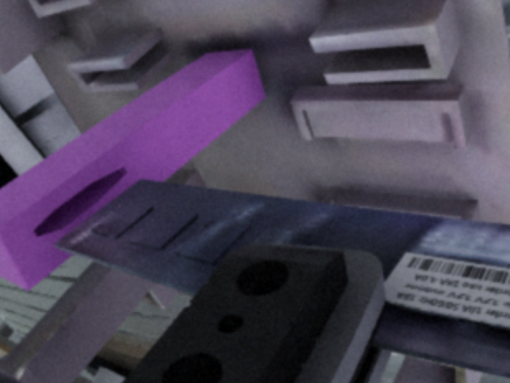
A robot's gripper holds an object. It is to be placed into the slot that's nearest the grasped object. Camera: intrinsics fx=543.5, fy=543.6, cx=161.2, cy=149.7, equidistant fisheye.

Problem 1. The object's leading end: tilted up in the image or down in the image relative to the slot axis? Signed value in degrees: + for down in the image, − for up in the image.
0
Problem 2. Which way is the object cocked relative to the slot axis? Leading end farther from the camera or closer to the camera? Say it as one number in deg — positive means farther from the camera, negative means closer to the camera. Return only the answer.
0
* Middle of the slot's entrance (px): [83, 200]
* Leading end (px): [100, 211]
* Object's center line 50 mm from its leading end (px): [273, 250]
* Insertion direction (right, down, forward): [-0.69, -0.05, 0.72]
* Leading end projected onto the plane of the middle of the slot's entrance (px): [81, 207]
